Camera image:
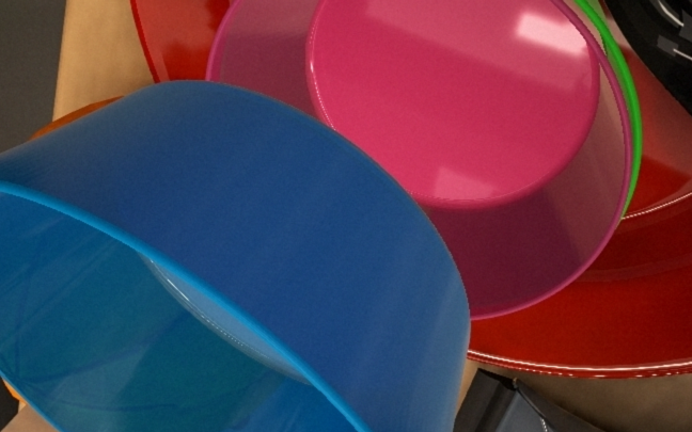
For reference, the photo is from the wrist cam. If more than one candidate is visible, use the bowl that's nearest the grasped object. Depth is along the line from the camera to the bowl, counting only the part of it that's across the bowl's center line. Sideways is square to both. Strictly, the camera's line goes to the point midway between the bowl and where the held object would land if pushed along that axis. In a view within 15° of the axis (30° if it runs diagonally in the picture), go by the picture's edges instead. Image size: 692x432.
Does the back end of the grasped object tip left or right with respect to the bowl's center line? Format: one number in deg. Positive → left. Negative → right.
1
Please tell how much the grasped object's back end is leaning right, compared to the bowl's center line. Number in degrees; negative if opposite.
-1
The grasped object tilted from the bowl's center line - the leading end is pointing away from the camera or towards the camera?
towards
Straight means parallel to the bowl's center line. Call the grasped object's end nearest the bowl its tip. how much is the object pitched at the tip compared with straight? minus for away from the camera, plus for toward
+11°
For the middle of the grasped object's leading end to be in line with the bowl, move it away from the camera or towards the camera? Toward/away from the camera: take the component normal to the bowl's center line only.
towards
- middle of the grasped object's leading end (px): (275, 253)
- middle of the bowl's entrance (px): (393, 155)
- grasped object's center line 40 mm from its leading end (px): (174, 384)
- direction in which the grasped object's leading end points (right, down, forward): [0.51, -0.67, 0.54]
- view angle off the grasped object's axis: 58°
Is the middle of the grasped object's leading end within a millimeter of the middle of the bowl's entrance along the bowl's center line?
no
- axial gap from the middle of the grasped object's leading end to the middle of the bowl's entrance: 50.6 mm
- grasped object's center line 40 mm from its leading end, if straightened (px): (187, 373)
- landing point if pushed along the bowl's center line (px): (353, 147)
